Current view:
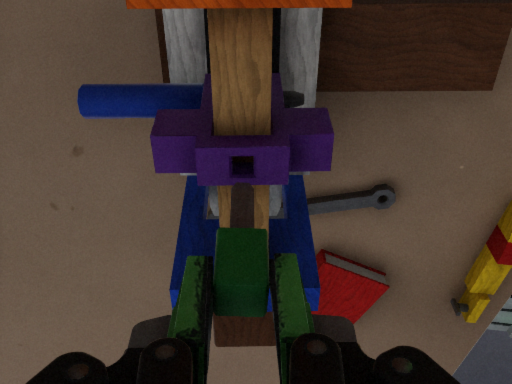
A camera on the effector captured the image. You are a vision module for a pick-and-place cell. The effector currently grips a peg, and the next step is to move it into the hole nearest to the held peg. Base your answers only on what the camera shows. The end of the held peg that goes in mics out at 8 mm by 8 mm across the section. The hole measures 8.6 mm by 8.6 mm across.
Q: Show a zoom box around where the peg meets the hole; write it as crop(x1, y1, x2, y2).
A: crop(160, 140, 270, 250)
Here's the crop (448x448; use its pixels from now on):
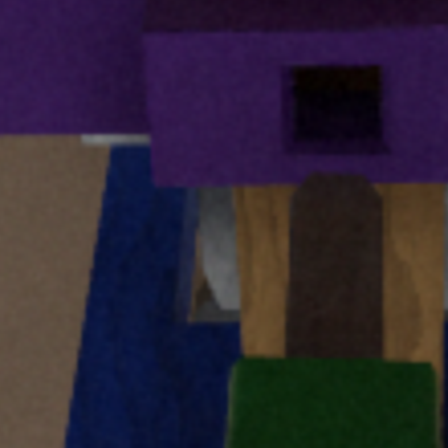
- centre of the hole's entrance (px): [336, 109]
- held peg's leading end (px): [336, 193]
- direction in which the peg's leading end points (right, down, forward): [-0.01, -0.64, 0.77]
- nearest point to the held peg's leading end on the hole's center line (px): [336, 191]
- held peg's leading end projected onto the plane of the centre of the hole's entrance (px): [336, 111]

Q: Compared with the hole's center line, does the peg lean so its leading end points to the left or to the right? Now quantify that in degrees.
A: 0 degrees

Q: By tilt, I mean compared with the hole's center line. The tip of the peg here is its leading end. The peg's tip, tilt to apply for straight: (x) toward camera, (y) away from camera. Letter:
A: y

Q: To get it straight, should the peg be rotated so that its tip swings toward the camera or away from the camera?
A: Away from the camera
